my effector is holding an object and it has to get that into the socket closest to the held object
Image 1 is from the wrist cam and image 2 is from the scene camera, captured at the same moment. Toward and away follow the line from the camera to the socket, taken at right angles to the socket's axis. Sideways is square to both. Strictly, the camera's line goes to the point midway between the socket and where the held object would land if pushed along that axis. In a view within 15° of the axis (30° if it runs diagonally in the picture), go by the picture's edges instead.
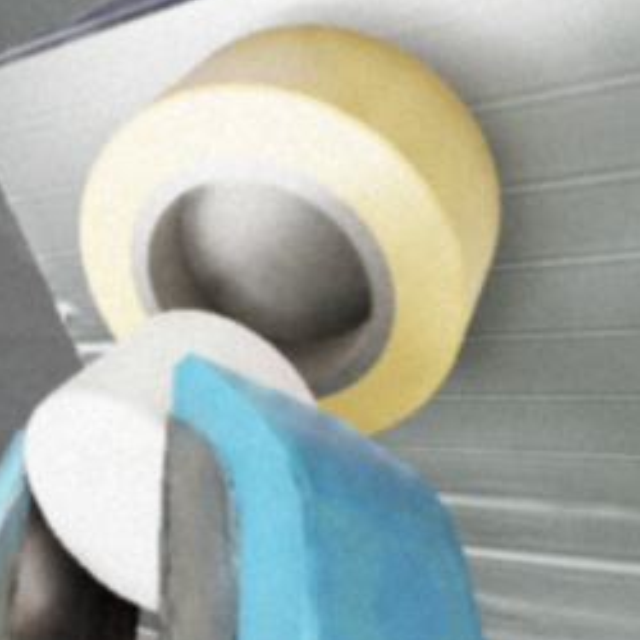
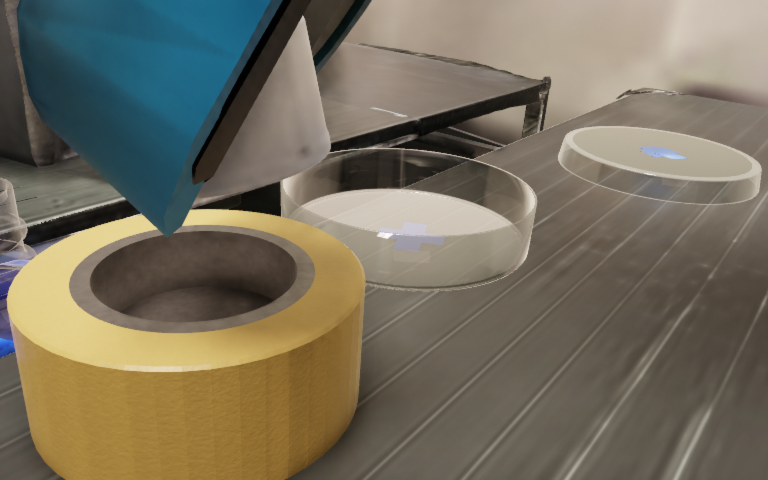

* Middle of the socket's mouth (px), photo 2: (197, 270)
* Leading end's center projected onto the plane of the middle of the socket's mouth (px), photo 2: (231, 283)
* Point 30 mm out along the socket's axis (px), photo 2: (190, 134)
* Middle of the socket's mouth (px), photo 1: (253, 290)
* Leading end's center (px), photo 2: (227, 163)
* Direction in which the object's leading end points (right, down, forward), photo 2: [0.13, 0.91, 0.40]
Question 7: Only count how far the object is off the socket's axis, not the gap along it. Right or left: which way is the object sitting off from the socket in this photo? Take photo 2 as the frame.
right
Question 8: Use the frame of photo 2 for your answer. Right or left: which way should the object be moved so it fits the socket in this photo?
left
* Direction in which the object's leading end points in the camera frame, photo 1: [0.58, -0.48, 0.66]
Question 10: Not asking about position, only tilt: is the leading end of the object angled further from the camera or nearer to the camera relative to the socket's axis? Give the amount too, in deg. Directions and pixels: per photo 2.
3 deg nearer
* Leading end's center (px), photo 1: (215, 423)
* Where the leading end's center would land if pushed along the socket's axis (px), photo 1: (272, 334)
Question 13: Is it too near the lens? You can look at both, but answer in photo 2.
Yes
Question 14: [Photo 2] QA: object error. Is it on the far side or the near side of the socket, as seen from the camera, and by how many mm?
Near side, 7 mm
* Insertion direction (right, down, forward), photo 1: [0.45, -0.62, 0.65]
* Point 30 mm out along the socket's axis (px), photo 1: (181, 391)
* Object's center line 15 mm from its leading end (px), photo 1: (163, 472)
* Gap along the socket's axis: 26 mm
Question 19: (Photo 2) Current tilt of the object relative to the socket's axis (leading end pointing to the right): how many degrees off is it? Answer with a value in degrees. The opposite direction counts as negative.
10
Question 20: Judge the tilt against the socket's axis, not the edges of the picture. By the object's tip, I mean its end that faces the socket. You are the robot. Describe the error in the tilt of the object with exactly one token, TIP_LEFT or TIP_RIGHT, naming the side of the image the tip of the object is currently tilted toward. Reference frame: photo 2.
TIP_RIGHT
